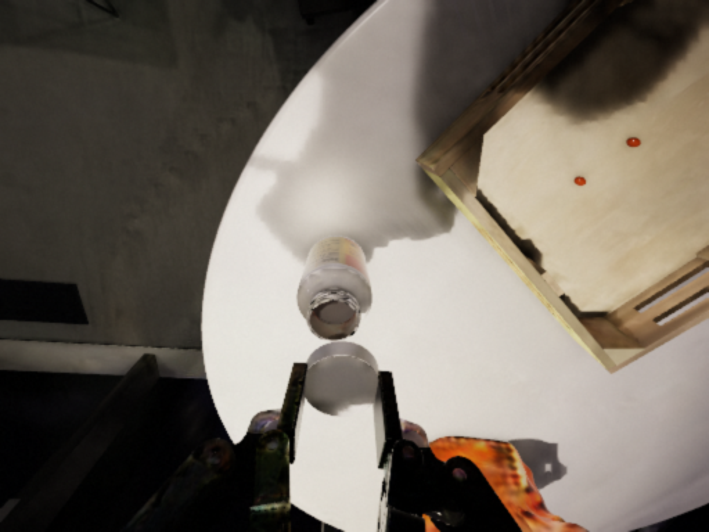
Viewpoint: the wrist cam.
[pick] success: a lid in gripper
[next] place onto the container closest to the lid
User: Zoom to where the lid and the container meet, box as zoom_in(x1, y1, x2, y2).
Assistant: zoom_in(220, 260, 410, 450)
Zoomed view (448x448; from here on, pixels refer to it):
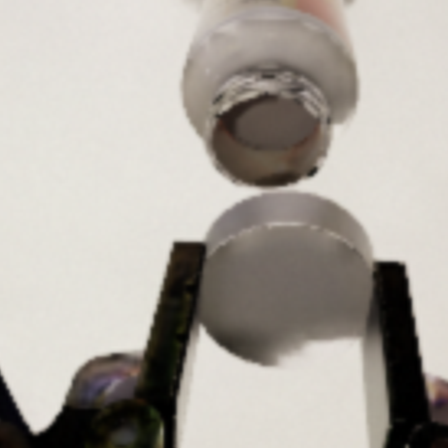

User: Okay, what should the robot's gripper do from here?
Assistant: Tilt the lid's rear end 5° away from the camera, pivoting on its leading end. Shift the lid 5.7 mm left and 2.3 mm toward the camera. Then push it straight on.
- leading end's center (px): [286, 263]
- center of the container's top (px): [267, 144]
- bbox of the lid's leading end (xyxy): [199, 189, 374, 330]
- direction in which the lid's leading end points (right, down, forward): [-0.02, -0.36, 0.93]
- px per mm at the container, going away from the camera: 2.9
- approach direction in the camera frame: [-0.03, -0.43, 0.90]
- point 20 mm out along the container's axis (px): [265, 192]
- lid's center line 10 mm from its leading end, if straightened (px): [286, 298]
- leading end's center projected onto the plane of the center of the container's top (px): [287, 151]
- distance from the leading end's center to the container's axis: 6.2 mm
